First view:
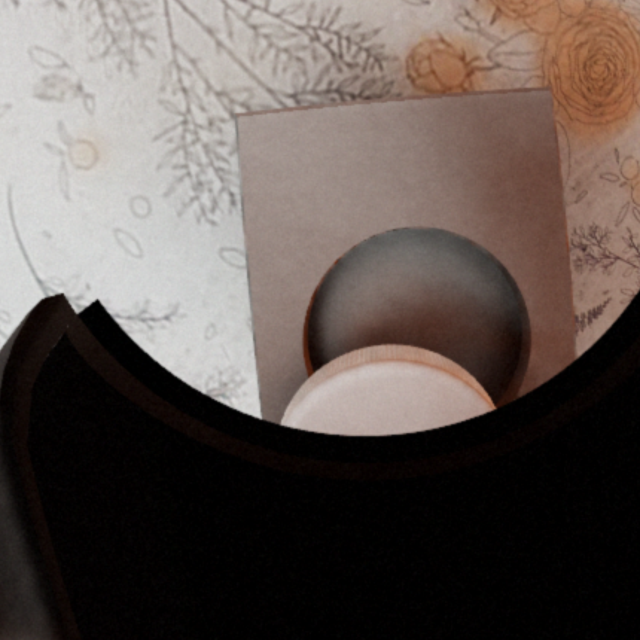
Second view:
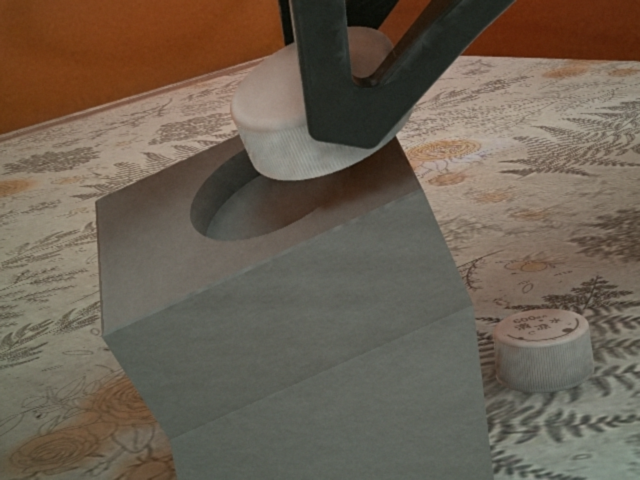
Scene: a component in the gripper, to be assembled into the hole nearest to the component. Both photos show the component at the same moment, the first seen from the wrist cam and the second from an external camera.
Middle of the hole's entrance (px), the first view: (417, 342)
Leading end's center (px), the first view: (391, 457)
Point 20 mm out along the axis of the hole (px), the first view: (424, 357)
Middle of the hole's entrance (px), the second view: (271, 181)
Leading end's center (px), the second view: (332, 125)
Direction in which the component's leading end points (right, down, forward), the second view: [0.38, 0.76, 0.53]
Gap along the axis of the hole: 10 mm
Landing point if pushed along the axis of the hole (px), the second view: (349, 161)
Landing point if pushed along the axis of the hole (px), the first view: (390, 442)
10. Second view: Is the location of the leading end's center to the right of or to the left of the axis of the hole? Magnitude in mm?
Right, 18 mm
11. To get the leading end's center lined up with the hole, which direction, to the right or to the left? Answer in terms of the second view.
Left
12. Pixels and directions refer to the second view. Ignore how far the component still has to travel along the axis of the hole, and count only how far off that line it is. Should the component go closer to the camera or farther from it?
Farther
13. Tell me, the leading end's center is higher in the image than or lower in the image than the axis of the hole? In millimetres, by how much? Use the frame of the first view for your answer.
Lower, 19 mm
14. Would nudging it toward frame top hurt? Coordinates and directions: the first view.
No
